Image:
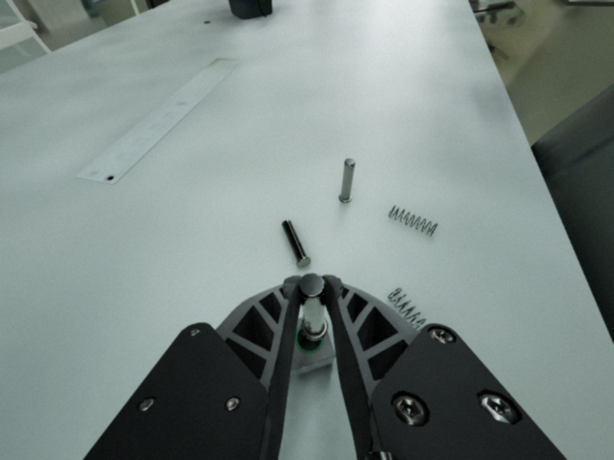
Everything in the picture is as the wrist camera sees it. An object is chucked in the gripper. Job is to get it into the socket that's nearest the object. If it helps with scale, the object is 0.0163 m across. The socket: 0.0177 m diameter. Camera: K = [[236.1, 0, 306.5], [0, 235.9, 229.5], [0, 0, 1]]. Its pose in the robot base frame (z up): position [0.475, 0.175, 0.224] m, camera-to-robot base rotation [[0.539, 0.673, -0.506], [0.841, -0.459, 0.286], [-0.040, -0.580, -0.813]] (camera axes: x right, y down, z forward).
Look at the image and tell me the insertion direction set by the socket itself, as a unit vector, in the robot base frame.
[0.00, 0.00, -1.00]

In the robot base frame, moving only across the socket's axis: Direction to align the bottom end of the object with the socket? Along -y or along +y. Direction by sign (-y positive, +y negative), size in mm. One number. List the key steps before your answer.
Move right ≈ -4.3 mm, along [0.54, 0.84, 0.00]
Move down in the image ≈ -0.1 mm, along [0.84, -0.54, 0.00]
y: -4.3 × 0.84 + -0.1 × -0.54 = -3.6 mm
Final answer: 3.6

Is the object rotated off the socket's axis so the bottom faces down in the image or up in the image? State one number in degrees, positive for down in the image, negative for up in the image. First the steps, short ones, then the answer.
Bottom at [314, 326]
50 mm back along its center line: [312, 292]
If it were straight, that would be at [313, 299]
The difference has a component of 6.7 px up in the image
At about 2.17 px/mm, that's 6.7 / 2.17 = 3.1 mm
Its top leans asin(3.1 / 50) = 4° that way, so its bottom points down in the image
Final answer: 4

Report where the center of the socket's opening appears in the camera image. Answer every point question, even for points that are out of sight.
[309, 337]

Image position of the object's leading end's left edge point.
[301, 327]

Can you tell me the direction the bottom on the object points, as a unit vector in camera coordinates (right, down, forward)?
[0.05, 0.63, 0.78]

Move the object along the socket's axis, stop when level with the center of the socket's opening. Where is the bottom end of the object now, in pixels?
[315, 337]
